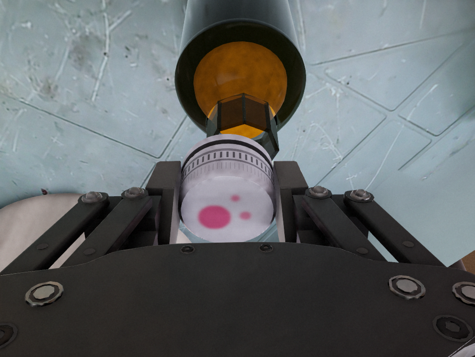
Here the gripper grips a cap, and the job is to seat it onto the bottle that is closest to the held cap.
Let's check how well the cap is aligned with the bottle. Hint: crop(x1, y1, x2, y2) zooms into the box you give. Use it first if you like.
crop(130, 40, 320, 230)
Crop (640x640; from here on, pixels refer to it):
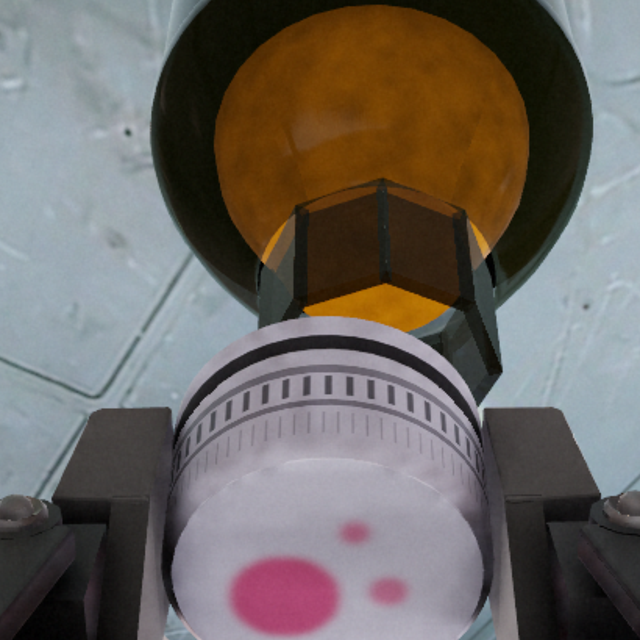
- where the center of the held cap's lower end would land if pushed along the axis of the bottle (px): [328, 395]
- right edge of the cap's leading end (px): [482, 442]
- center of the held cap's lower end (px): [328, 444]
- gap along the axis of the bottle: 0.007 m
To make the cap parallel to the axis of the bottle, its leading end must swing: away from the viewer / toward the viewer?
toward
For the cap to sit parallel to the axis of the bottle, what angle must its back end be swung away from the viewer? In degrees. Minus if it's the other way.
5.9
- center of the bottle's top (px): [379, 368]
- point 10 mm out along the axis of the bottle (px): [382, 440]
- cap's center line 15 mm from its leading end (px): [328, 552]
